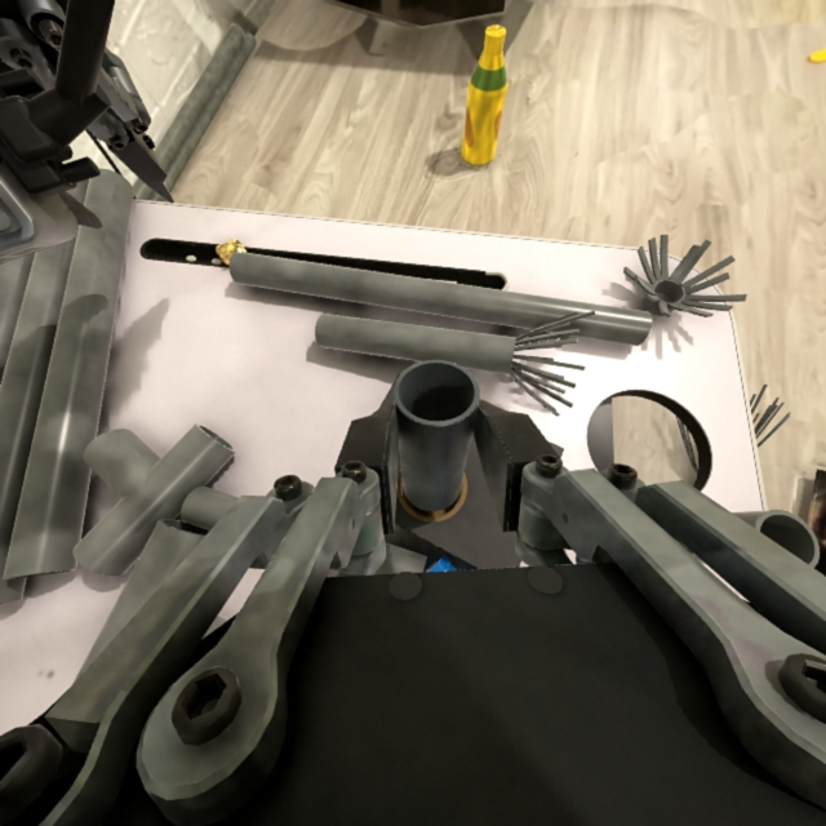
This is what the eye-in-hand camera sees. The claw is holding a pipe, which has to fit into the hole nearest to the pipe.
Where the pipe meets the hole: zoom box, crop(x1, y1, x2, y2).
crop(360, 410, 540, 590)
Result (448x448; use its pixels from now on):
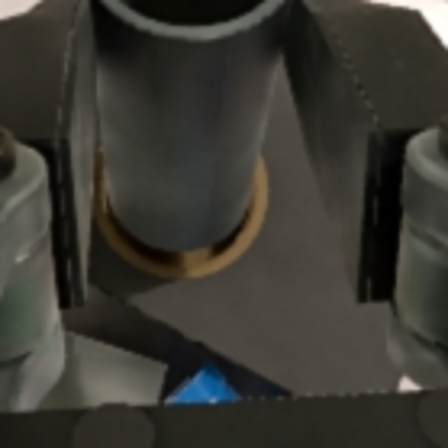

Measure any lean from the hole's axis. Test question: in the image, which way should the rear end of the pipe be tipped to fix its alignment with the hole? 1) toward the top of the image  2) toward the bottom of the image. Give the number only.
2
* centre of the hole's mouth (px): [178, 185]
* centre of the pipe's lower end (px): [179, 182]
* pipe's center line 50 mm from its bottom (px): [185, 44]
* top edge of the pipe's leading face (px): [177, 118]
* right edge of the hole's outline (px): [256, 185]
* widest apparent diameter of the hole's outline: 158 px
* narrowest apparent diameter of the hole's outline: 154 px
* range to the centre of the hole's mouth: 18.8 cm
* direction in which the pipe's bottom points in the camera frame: [0.02, 0.59, 0.81]

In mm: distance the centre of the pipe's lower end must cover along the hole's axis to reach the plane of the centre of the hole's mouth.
Can't tell exactly from nearly end-on: about 0 to 20 mm. A look from the side would help.
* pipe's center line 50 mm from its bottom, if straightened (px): [186, 134]
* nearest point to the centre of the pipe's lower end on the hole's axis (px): [179, 180]
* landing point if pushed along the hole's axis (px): [178, 187]
